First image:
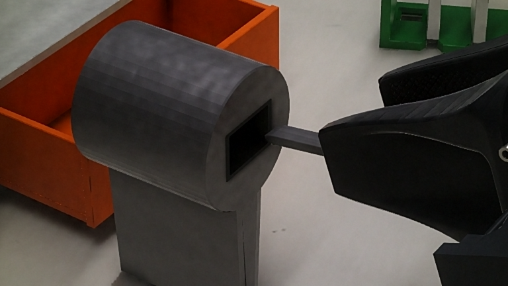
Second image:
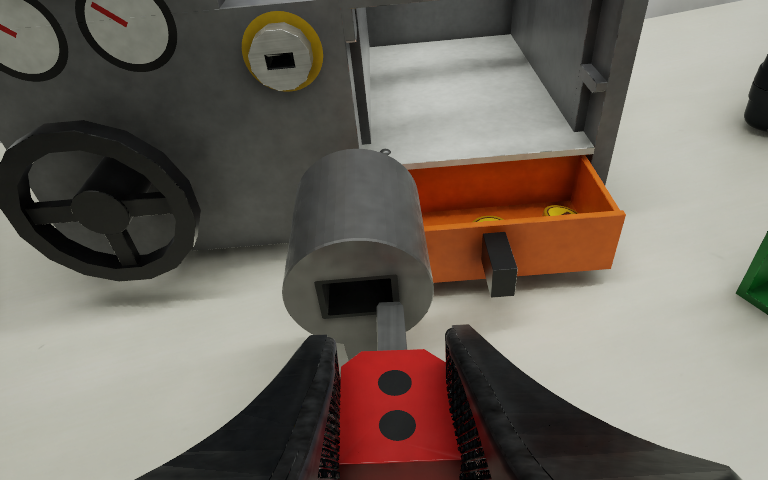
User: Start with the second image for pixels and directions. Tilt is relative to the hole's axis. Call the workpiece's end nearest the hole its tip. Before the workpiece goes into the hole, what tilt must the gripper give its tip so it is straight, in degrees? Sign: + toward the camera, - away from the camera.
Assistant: +8°
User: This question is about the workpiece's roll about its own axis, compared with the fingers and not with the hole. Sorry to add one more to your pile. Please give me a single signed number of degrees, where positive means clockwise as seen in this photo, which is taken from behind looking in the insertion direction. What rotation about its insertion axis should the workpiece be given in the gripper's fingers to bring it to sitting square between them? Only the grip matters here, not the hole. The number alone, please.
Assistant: -2
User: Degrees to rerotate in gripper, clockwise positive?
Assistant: -2°
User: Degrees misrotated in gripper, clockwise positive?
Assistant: +2°
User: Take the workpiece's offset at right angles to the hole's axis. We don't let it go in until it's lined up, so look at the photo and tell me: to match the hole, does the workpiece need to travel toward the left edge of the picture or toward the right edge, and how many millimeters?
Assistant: Toward the left edge, 9.3 mm
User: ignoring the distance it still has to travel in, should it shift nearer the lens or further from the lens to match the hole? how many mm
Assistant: nearer the lens, 1.5 mm
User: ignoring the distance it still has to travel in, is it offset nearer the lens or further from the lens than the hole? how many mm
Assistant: further from the lens, 1.5 mm
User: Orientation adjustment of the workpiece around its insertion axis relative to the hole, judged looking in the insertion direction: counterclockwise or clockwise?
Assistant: counterclockwise
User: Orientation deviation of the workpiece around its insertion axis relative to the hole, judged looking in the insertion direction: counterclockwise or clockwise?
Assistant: clockwise
